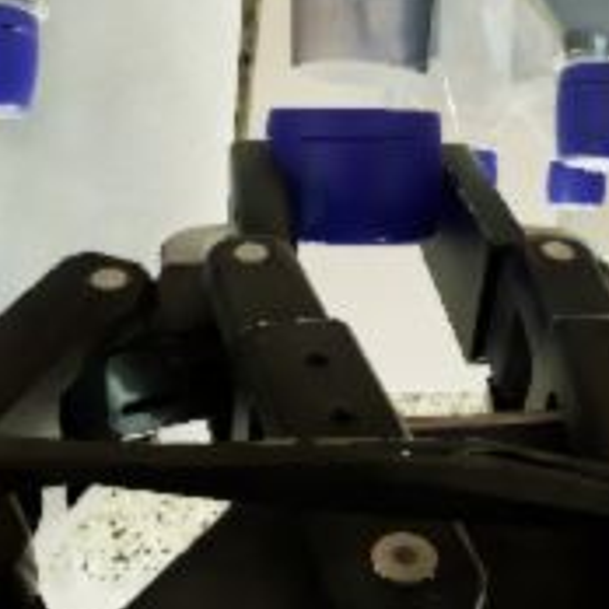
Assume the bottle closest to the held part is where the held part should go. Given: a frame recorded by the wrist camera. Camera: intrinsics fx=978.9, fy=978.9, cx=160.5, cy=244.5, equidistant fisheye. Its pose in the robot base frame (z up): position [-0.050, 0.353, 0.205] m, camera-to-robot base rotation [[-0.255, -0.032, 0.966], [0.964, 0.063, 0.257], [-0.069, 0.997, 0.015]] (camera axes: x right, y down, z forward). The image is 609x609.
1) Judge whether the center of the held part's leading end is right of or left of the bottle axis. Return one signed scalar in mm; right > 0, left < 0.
-1

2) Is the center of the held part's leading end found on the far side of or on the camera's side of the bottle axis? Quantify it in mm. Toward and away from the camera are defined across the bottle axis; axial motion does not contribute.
Hard to tell from this view: probably between 6 mm to the camera's side and 9 mm to the far side. A closer look or another angle would help.

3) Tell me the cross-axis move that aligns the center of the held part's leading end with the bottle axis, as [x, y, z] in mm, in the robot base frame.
[-1.7, -0.2, 0.0]

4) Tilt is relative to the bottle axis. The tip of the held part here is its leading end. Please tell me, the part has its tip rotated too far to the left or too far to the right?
Too far to the left.

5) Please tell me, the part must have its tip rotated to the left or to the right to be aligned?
To the right.

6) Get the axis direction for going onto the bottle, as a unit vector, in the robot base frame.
[0.00, 0.00, -1.00]

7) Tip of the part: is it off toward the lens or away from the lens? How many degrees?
Toward the lens, 7°

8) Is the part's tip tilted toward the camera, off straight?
Yes.

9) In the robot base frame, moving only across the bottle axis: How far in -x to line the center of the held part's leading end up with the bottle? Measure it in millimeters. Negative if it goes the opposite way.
2

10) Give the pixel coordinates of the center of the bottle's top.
[359, 74]

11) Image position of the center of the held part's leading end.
[354, 108]

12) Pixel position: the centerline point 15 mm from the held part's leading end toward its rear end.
[352, 198]

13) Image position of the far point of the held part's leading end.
[353, 109]

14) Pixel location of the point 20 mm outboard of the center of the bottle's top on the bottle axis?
[352, 194]

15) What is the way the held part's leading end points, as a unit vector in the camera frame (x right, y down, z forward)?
[0.00, -0.99, -0.13]

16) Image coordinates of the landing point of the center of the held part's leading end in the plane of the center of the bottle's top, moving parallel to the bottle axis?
[355, 76]
